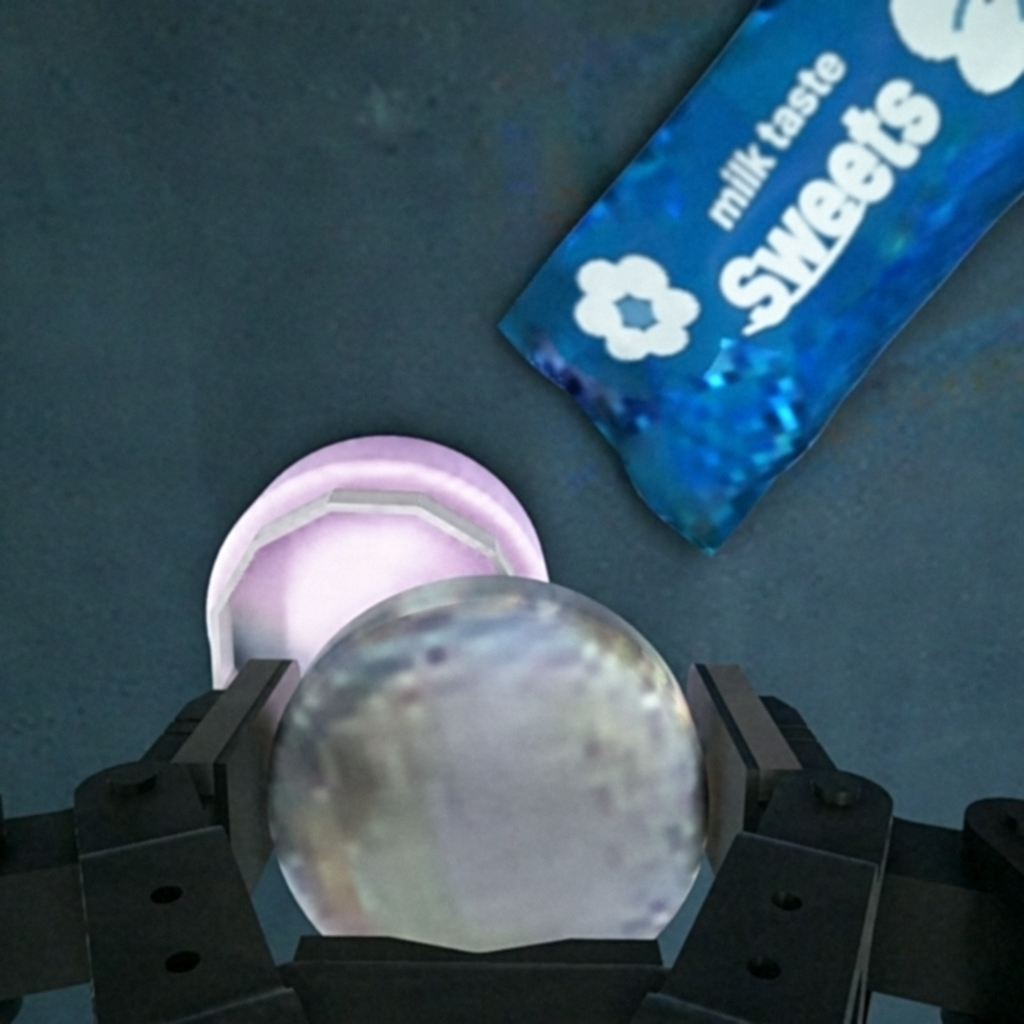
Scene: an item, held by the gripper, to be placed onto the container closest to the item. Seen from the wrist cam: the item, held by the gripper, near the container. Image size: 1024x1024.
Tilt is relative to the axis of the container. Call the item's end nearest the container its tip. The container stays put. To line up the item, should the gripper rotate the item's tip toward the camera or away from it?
Rotate the tip 5° toward the camera.
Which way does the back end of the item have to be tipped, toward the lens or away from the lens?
Away from the lens
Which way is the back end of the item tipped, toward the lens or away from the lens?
Toward the lens
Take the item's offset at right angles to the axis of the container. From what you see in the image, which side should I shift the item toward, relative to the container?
The left
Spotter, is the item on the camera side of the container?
No
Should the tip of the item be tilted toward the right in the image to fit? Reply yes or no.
no
